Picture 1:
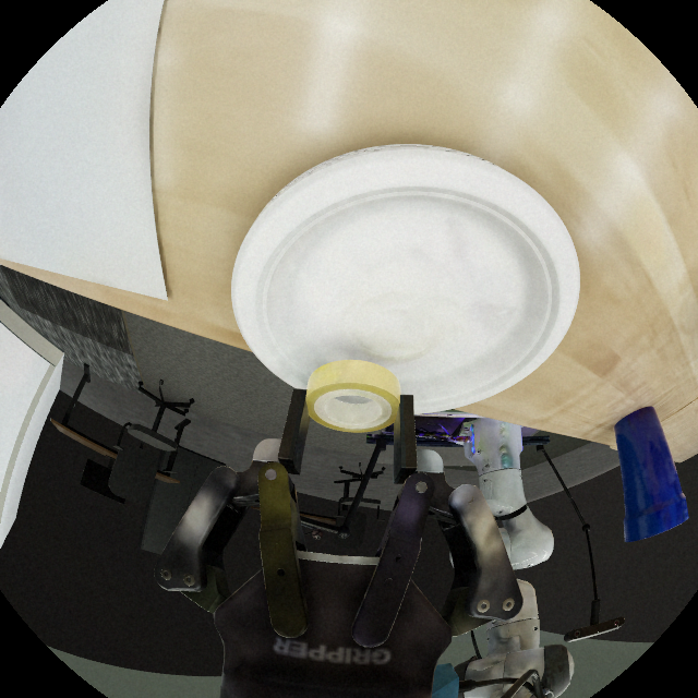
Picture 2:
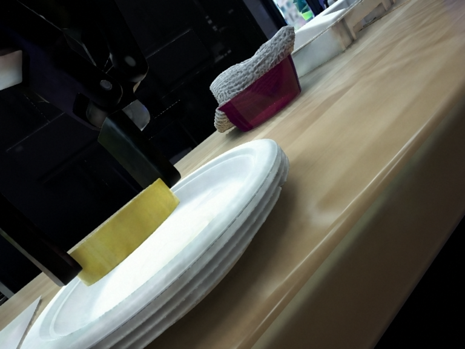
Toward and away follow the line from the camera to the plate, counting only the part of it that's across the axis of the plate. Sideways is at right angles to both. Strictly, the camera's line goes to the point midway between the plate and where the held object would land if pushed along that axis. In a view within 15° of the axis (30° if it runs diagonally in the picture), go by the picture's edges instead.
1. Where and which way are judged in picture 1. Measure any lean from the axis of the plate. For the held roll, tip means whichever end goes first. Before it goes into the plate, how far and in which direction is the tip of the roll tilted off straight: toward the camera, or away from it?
5° away from the camera
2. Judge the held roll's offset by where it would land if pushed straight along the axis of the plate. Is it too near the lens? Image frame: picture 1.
No
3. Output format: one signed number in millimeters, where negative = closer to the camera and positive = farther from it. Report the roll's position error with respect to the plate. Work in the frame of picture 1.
29.9
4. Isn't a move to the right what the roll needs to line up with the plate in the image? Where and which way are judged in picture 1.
Yes
